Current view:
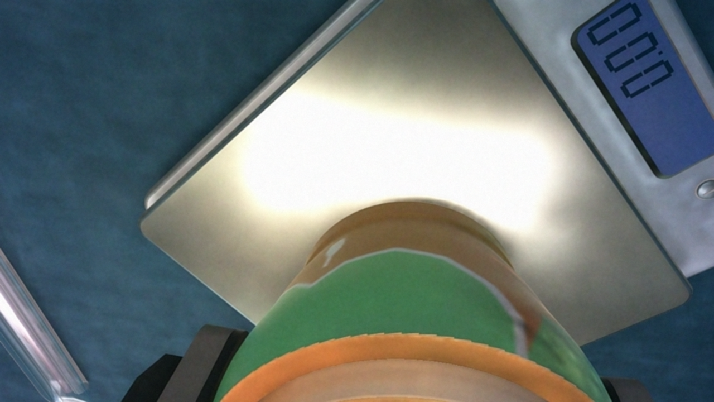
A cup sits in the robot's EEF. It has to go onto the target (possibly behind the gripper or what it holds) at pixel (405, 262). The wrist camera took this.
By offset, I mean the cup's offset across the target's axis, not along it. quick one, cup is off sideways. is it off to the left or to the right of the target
to the right
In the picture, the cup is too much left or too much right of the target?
Too much right
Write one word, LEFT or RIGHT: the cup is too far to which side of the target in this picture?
RIGHT
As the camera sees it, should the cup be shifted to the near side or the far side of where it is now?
the near side
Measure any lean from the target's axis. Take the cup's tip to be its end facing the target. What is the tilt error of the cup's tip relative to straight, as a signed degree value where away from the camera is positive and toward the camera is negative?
+7°
